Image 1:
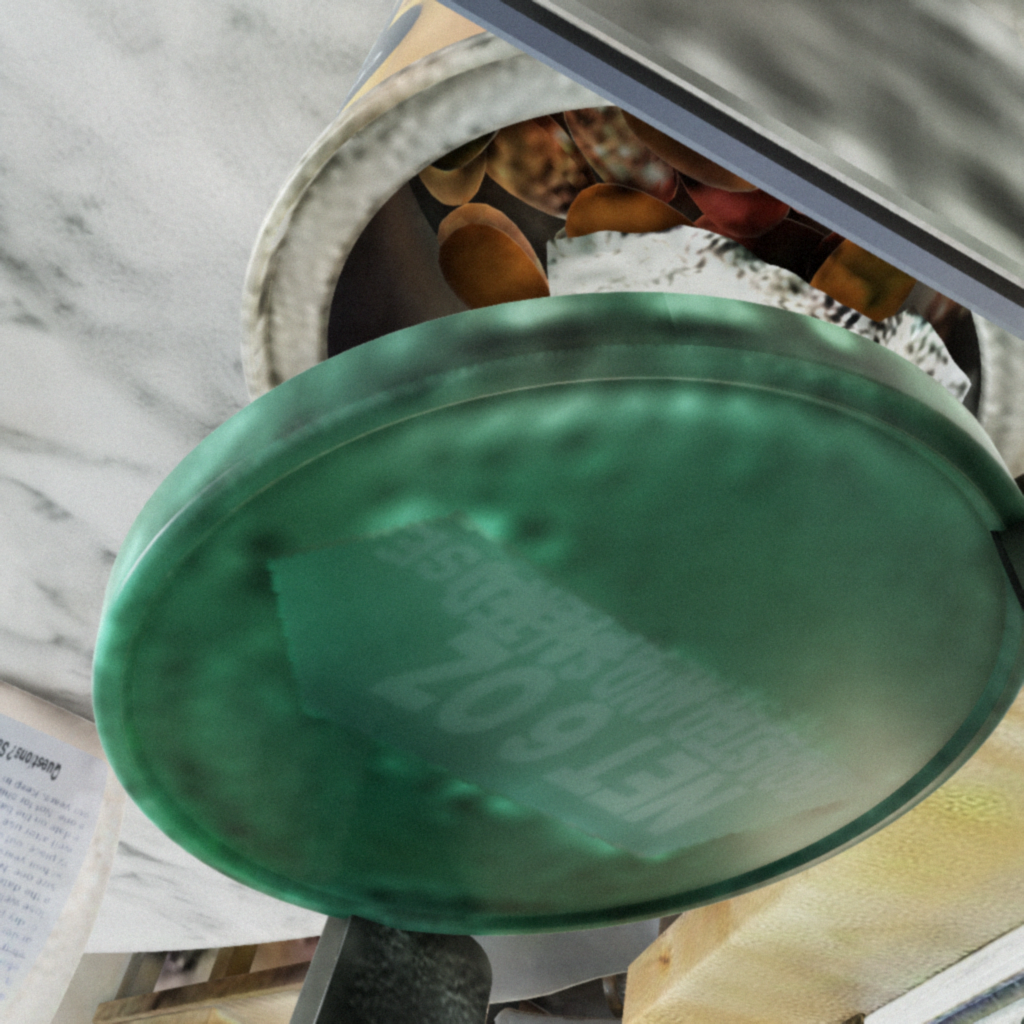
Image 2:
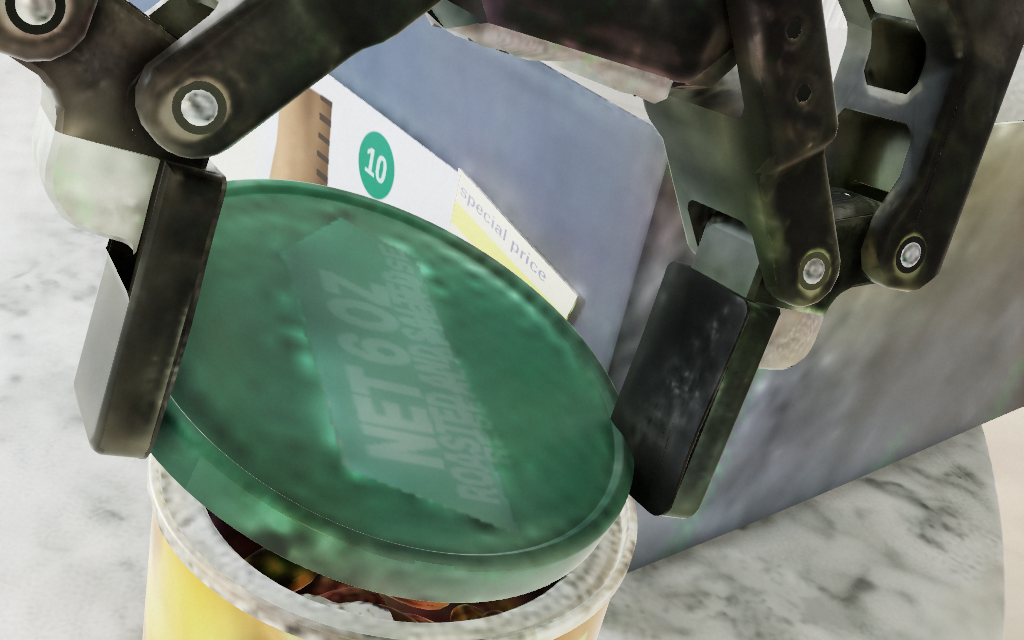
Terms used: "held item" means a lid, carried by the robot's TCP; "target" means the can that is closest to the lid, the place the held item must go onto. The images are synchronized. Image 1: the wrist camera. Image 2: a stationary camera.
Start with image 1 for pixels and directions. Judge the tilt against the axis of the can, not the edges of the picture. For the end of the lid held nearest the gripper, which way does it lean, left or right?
right

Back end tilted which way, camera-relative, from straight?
Toward the camera.

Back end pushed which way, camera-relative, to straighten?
Away from the camera.

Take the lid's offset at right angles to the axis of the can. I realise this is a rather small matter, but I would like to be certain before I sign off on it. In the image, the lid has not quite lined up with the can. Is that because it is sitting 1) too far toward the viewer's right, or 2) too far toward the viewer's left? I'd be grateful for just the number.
2

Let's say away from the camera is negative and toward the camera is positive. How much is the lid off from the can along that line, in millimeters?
-11 mm

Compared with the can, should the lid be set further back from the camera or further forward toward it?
Further forward

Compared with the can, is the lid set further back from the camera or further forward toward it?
Further back
